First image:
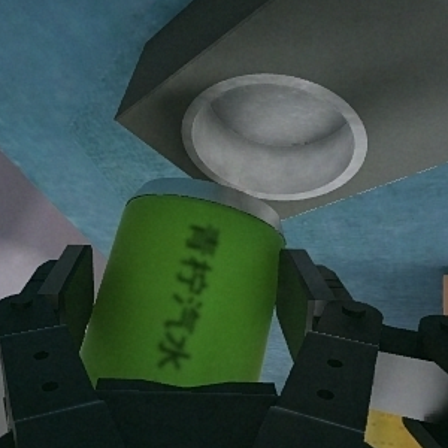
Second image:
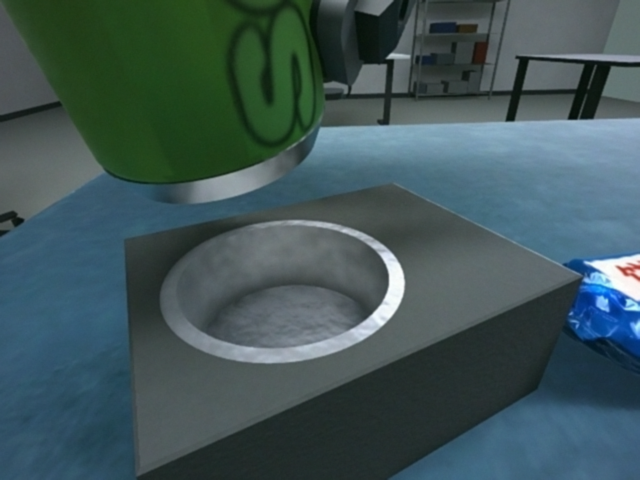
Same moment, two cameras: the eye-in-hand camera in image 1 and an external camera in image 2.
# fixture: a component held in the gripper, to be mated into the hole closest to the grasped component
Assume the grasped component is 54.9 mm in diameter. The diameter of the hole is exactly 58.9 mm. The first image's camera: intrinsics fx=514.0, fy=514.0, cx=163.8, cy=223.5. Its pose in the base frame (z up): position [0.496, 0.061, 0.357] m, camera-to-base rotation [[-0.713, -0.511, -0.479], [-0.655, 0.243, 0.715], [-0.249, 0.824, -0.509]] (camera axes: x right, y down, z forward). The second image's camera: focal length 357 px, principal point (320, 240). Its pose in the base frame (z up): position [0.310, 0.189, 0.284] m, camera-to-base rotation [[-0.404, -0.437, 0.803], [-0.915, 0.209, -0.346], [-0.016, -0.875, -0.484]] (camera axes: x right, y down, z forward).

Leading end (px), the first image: (209, 209)
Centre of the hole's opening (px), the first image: (269, 145)
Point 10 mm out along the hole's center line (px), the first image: (265, 166)
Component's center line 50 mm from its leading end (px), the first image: (171, 356)
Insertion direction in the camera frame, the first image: [0.25, -0.82, 0.51]
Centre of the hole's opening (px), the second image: (284, 271)
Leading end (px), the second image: (223, 148)
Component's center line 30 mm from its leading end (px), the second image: (178, 14)
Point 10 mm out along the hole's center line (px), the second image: (282, 240)
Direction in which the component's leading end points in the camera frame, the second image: [0.13, 0.74, 0.66]
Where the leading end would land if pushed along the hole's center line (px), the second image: (240, 258)
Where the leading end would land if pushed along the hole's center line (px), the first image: (227, 136)
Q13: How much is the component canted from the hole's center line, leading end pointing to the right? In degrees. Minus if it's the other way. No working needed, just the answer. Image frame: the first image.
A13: 1
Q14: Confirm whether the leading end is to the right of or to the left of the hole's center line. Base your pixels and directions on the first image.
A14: Left
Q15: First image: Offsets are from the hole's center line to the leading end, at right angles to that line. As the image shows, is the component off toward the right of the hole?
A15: No
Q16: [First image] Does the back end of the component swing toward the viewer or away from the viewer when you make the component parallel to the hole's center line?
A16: Toward
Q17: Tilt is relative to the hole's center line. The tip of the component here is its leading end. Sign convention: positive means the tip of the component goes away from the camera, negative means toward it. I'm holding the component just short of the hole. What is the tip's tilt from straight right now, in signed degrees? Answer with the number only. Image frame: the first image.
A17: -14
